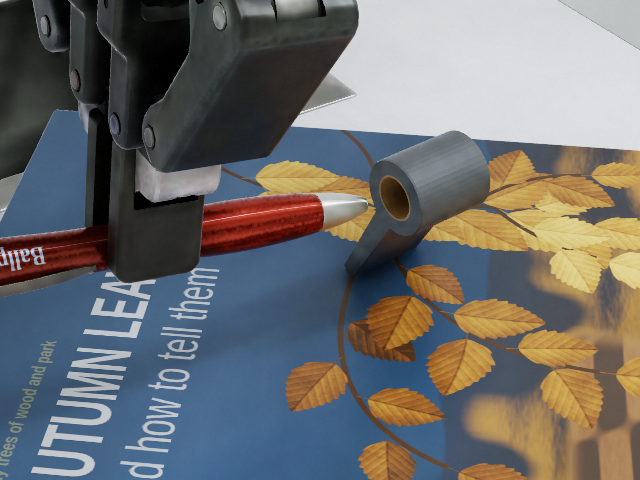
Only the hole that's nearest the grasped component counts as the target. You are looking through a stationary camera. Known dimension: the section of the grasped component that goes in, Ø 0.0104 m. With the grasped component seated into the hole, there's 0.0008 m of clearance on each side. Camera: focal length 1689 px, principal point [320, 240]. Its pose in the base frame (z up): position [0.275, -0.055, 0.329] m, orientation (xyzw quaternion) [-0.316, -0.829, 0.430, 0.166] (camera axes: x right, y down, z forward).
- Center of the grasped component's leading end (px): [365, 204]
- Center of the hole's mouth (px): [394, 198]
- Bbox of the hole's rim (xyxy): [380, 177, 409, 219]
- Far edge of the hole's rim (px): [383, 203]
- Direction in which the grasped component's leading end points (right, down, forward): [0.87, -0.16, 0.47]
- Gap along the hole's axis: 10.5 mm
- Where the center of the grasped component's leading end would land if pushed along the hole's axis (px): [395, 190]
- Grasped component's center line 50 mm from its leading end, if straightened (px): [207, 272]
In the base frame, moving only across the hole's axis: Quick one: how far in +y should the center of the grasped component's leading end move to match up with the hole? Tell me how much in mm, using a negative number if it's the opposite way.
-0.4
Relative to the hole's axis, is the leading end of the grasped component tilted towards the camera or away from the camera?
Towards
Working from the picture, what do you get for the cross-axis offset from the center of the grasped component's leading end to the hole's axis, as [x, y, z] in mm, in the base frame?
[0.0, -0.4, -2.6]
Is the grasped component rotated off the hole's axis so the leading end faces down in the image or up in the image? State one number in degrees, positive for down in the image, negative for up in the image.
12.0
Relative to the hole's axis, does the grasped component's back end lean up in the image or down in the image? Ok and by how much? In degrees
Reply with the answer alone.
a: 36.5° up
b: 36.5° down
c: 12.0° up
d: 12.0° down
c
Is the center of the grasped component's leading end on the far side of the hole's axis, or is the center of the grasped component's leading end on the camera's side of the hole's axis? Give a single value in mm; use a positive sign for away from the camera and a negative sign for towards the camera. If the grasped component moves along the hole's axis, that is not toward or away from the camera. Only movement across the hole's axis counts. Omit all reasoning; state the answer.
-2.0
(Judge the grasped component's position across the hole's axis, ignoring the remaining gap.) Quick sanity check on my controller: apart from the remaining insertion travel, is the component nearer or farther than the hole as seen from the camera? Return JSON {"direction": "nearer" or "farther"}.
{"direction": "nearer"}
